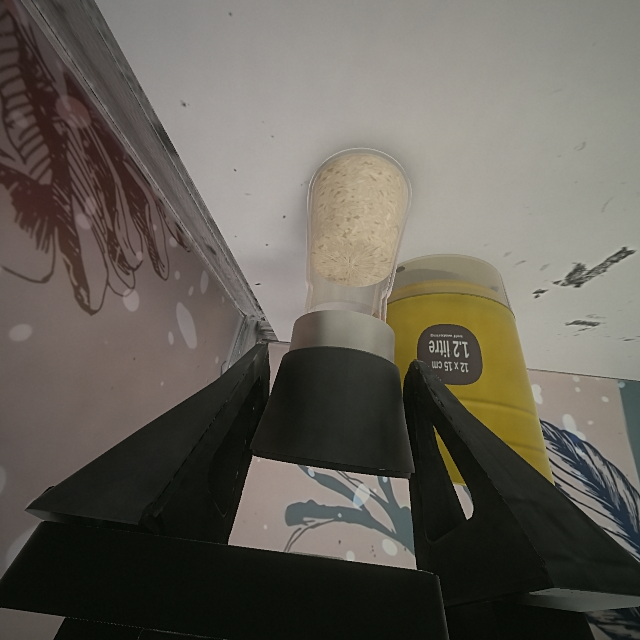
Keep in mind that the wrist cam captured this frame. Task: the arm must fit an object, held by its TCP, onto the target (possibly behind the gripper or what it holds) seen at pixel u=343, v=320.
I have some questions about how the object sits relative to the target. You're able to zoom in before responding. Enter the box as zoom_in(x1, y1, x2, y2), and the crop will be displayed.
zoom_in(190, 240, 490, 540)
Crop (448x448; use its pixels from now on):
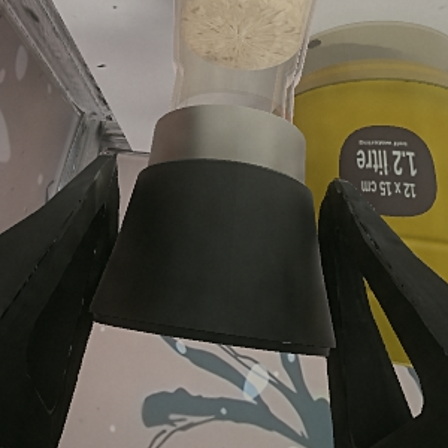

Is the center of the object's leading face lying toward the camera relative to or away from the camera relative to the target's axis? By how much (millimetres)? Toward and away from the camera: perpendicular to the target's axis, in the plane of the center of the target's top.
Toward, 1.8 mm

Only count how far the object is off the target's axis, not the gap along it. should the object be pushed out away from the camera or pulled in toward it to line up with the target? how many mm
pushed out away from the camera, 1.8 mm

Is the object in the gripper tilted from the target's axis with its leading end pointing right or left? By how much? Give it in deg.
Left, 1°

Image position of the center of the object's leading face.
x=228, y=139

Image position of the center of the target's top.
x=229, y=119

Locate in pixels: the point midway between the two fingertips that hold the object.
x=222, y=177

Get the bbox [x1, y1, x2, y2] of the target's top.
[168, 88, 292, 144]

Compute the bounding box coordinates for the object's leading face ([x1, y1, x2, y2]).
[154, 103, 305, 165]

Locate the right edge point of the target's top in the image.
x=292, y=127

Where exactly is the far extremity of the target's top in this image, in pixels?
x=226, y=143

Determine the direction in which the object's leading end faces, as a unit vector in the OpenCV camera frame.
[0.13, -0.90, 0.42]

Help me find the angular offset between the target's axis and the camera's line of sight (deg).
64°

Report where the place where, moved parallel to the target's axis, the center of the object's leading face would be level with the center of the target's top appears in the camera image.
x=231, y=117
